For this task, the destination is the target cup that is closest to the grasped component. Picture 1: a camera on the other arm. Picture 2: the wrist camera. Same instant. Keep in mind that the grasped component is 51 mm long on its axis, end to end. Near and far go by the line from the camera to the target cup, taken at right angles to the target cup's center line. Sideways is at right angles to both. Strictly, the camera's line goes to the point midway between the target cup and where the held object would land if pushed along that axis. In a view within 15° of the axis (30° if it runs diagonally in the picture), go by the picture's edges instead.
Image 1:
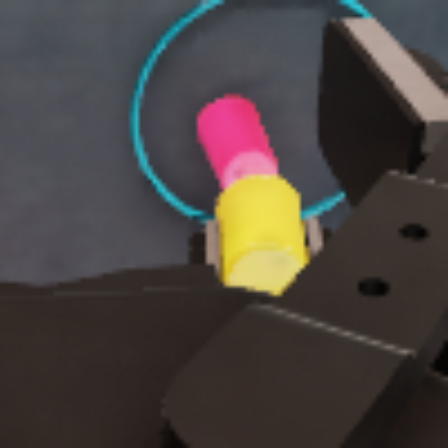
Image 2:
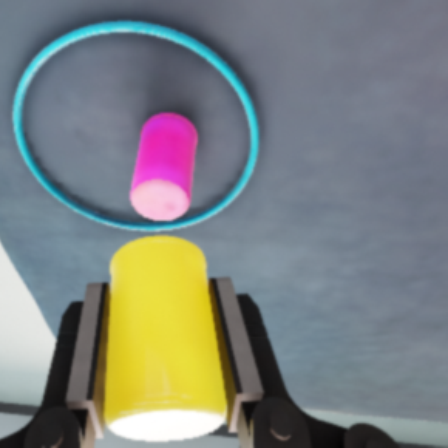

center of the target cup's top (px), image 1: (249, 176)
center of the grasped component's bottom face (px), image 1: (258, 210)
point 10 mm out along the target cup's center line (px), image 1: (253, 187)
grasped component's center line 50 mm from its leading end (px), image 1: (265, 275)
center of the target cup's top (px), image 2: (159, 202)
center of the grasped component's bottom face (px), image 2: (158, 266)
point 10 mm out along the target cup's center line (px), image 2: (157, 218)
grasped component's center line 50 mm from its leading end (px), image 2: (166, 420)
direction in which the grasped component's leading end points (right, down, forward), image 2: [-0.04, -0.63, 0.77]
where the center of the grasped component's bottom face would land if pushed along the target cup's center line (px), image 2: (165, 206)
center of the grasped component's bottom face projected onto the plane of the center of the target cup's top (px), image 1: (243, 173)

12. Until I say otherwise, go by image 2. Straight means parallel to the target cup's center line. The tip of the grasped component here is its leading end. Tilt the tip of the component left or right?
Right

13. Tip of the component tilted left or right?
Left

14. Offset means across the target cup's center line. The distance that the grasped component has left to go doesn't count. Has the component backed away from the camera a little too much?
Yes

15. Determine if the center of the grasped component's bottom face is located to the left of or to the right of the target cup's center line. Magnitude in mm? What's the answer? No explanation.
right, 3 mm

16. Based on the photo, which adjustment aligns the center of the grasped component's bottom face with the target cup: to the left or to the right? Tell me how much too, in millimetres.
left, 3 mm
